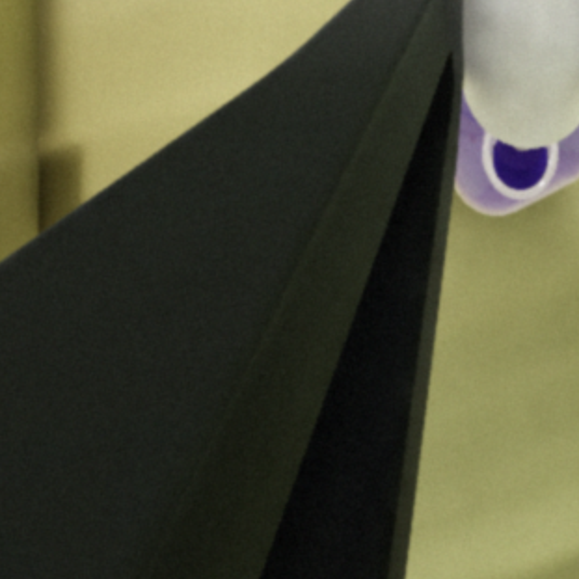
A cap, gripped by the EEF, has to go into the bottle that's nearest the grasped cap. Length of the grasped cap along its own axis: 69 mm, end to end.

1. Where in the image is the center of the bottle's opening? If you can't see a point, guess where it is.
x=520, y=157

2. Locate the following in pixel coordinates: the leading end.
x=522, y=139

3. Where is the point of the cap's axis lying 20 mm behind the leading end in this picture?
x=526, y=95

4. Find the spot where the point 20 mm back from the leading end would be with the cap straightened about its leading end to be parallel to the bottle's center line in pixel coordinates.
x=522, y=172

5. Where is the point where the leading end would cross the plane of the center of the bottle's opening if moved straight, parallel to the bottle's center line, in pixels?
x=522, y=135

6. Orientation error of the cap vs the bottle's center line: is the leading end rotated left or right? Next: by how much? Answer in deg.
Left, 2 degrees

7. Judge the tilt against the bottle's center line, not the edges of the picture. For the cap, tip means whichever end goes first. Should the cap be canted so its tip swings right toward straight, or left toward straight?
Right

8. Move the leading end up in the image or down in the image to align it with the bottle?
Down

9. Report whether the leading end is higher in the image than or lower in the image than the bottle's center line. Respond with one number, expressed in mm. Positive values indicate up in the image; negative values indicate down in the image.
3

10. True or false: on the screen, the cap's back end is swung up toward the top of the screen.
True

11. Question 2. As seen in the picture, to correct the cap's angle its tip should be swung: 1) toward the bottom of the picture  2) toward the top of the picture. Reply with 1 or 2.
2

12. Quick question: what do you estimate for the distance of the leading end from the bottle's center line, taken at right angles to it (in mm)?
3 mm
